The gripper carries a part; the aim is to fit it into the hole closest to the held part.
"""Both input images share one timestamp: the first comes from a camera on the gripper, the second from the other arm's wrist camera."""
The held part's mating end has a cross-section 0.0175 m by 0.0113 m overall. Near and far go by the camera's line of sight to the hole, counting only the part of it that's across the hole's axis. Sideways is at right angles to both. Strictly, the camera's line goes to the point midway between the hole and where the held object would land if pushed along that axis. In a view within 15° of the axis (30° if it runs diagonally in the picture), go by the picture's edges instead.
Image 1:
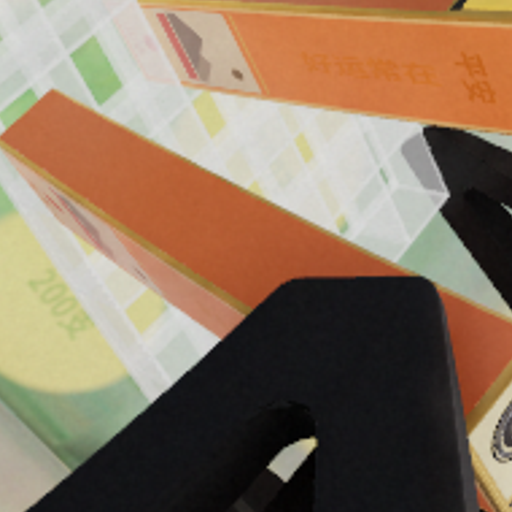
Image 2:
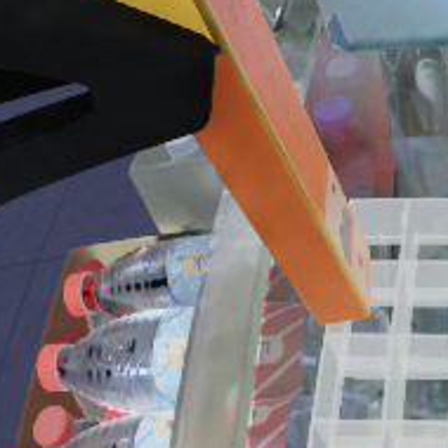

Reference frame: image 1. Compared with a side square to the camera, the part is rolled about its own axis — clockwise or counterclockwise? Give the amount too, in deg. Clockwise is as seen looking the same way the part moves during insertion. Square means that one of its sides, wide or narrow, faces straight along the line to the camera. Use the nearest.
16 degrees clockwise
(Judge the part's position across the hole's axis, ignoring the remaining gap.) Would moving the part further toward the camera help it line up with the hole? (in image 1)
No
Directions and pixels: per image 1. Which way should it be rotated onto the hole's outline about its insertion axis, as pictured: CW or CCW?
CW
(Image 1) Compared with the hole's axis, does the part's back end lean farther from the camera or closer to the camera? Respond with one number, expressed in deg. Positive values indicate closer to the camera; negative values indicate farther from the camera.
1
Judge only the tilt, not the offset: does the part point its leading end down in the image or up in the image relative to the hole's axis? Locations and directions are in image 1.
up
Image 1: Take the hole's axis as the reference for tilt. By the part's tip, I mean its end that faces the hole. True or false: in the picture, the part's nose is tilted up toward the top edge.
True
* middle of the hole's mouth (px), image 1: (63, 138)
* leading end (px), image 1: (55, 155)
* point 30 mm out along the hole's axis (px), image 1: (196, 175)
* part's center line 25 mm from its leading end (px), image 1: (153, 218)
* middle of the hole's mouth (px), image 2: (364, 296)
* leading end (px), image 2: (345, 287)
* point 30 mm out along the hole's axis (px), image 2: (339, 197)
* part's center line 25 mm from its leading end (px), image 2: (304, 213)
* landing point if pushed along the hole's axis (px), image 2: (348, 295)
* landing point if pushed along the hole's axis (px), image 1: (44, 151)
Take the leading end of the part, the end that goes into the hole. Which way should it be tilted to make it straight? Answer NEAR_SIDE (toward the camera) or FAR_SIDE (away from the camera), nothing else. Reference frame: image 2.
NEAR_SIDE
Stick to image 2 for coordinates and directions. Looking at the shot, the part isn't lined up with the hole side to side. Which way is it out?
Left
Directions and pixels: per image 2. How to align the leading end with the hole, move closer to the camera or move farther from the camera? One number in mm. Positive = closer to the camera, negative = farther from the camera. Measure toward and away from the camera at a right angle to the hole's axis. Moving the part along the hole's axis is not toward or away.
1.4
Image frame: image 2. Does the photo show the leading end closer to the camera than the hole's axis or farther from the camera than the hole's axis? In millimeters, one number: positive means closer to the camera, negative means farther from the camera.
-1.4
